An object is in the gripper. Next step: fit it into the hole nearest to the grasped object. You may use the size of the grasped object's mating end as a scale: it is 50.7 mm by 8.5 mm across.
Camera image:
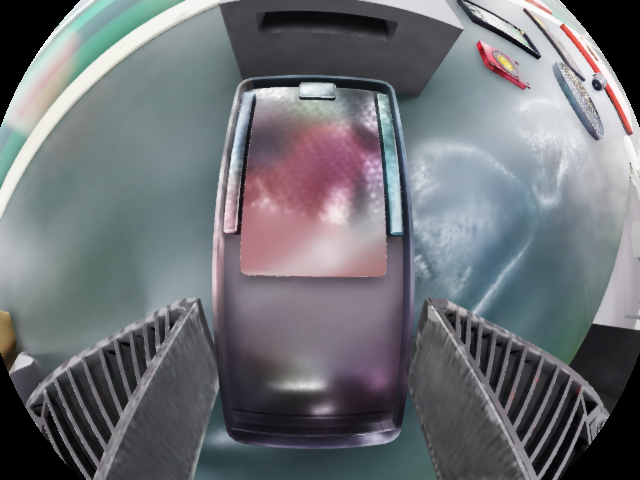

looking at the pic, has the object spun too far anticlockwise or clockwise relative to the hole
anticlockwise
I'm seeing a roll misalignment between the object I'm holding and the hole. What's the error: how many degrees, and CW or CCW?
2° CCW
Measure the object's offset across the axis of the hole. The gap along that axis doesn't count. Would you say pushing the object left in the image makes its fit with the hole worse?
Yes
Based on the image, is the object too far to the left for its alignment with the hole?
Yes
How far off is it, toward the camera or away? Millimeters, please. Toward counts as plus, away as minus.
-7 mm
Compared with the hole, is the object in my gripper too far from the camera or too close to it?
It's too far from the camera.
